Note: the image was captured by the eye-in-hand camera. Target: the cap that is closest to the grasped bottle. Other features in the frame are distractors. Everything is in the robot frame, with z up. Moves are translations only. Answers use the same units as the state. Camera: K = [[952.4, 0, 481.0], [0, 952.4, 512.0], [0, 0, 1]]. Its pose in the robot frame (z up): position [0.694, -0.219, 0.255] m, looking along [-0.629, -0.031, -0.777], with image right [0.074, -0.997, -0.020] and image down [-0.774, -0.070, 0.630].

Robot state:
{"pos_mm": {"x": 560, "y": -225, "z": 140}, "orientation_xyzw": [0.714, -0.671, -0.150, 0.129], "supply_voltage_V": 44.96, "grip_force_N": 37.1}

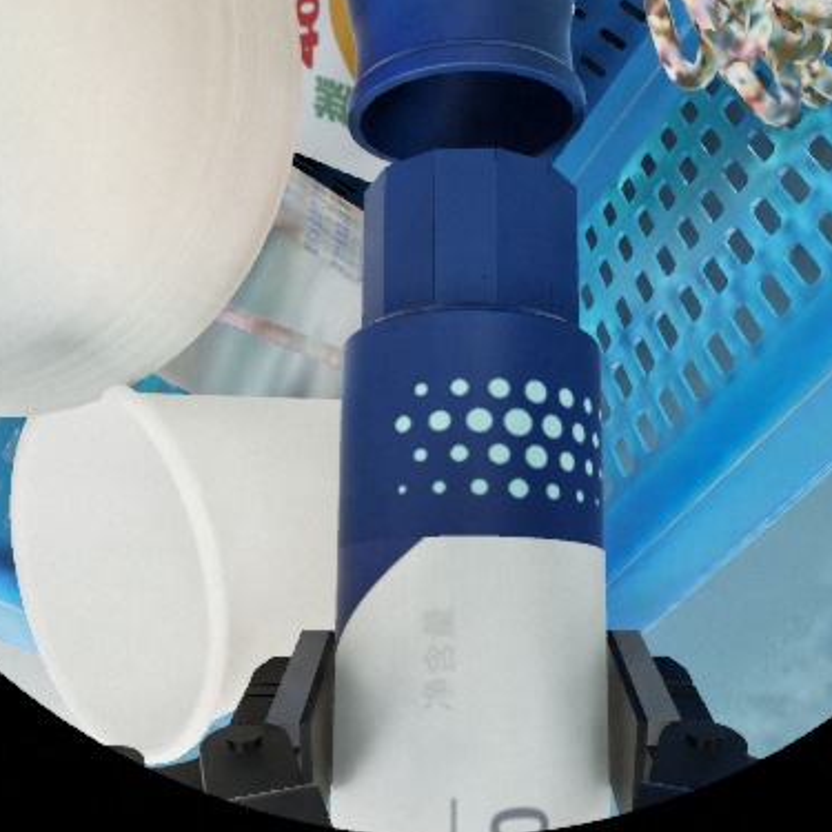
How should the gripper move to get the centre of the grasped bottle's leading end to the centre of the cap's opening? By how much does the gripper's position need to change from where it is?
{"x": 10, "y": 2, "z": -15}
